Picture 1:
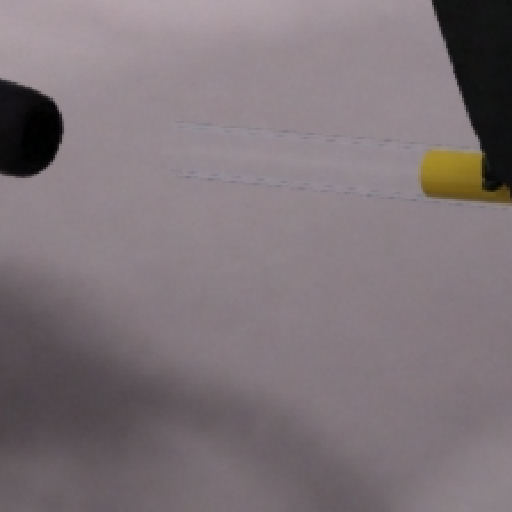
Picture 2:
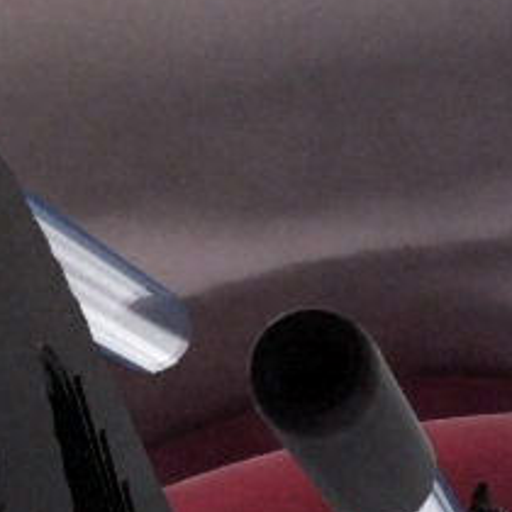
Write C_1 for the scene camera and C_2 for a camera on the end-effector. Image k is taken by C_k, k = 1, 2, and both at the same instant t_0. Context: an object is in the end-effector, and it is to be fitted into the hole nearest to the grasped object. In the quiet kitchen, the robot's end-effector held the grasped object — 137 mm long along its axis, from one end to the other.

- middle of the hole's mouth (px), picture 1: (38, 137)
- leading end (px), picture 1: (175, 148)
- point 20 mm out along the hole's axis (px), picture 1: (193, 191)
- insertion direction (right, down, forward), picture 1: [-0.79, -0.25, 0.55]
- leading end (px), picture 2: (150, 329)
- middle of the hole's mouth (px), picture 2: (307, 363)
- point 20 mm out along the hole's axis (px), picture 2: (234, 251)
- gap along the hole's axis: 11.8 mm
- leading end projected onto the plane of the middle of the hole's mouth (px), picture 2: (198, 390)
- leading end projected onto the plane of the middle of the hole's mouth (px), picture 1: (85, 118)
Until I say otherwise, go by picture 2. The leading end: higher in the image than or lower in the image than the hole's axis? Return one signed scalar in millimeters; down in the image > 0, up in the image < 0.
1.2
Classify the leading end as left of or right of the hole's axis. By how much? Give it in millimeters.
left, 7.8 mm
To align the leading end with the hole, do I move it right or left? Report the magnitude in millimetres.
right, 7.8 mm
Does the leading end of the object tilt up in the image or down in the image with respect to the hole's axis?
up
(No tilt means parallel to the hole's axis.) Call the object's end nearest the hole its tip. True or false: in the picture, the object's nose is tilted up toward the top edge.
True
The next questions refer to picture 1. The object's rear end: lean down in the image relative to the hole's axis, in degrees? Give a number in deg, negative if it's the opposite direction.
-10.7
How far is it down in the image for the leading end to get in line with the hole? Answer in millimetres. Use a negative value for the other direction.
3.5
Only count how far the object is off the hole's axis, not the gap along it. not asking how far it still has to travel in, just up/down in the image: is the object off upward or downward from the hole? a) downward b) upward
b
